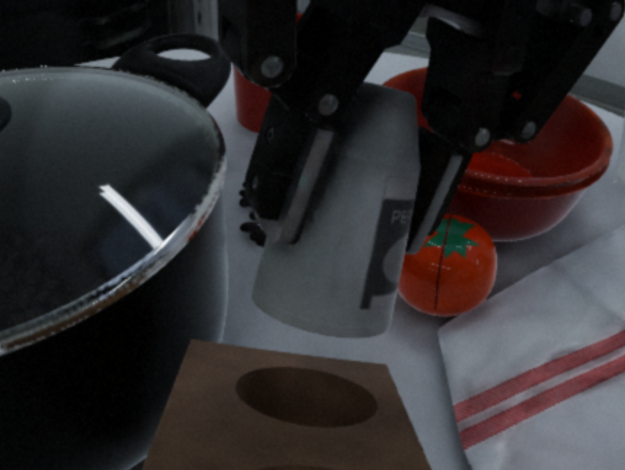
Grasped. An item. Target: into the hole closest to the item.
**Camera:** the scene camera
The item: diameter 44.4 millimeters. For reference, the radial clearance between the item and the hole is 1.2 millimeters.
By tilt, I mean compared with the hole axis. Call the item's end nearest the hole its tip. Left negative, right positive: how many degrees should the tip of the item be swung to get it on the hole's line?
4°
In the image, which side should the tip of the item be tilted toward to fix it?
Right
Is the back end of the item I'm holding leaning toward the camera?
Yes.
